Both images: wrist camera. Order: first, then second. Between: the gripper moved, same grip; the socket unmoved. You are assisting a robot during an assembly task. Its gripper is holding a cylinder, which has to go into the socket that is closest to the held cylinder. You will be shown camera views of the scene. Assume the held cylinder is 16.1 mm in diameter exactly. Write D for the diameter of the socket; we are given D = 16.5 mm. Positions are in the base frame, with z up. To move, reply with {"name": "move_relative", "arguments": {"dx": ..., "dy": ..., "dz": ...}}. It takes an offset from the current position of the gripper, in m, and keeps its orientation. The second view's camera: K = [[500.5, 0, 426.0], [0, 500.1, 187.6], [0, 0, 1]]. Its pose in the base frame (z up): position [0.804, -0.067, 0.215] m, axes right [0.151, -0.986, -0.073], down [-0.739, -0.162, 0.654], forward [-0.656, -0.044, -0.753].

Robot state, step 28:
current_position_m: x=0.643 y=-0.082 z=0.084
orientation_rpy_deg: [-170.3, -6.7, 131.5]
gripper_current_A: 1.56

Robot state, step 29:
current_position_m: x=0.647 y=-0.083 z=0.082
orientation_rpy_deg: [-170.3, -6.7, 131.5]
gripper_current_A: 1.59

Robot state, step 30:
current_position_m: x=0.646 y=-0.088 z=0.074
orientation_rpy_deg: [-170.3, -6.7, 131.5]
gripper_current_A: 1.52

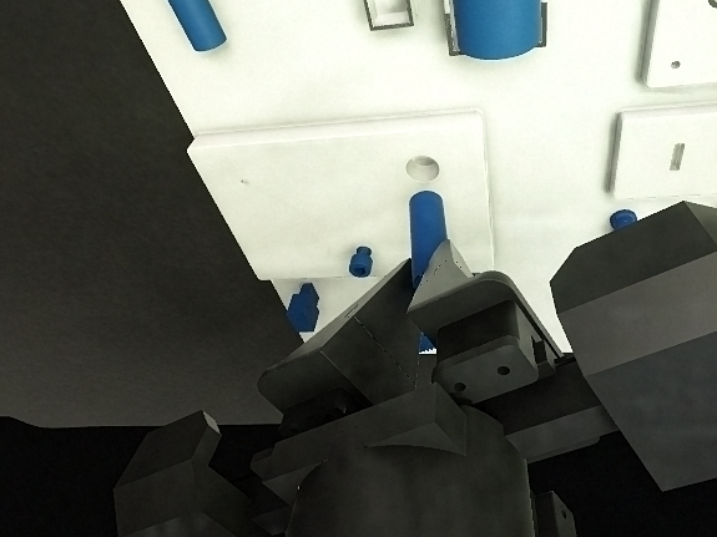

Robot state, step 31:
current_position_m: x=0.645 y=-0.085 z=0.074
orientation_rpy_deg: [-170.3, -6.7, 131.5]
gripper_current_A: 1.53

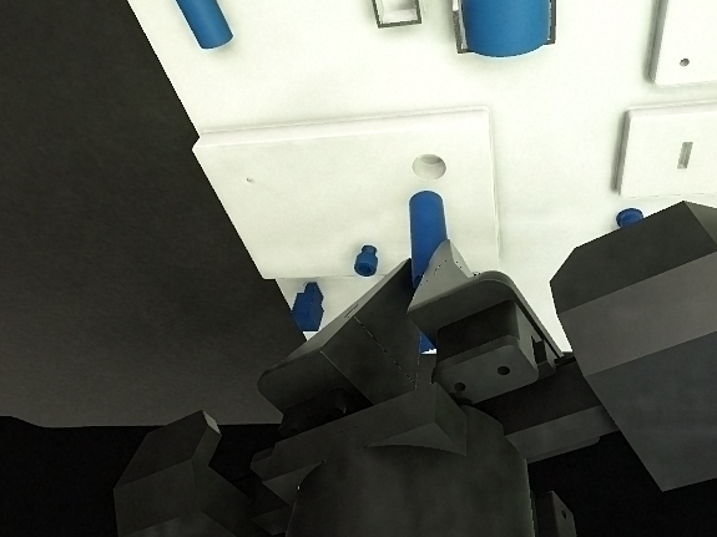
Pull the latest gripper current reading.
1.53 A
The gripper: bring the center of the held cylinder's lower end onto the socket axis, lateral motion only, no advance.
{"name": "move_relative", "arguments": {"dx": 0.005, "dy": 0.001, "dz": 0.000}}
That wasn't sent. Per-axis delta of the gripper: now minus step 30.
x=-0.001 y=0.003 z=0.000
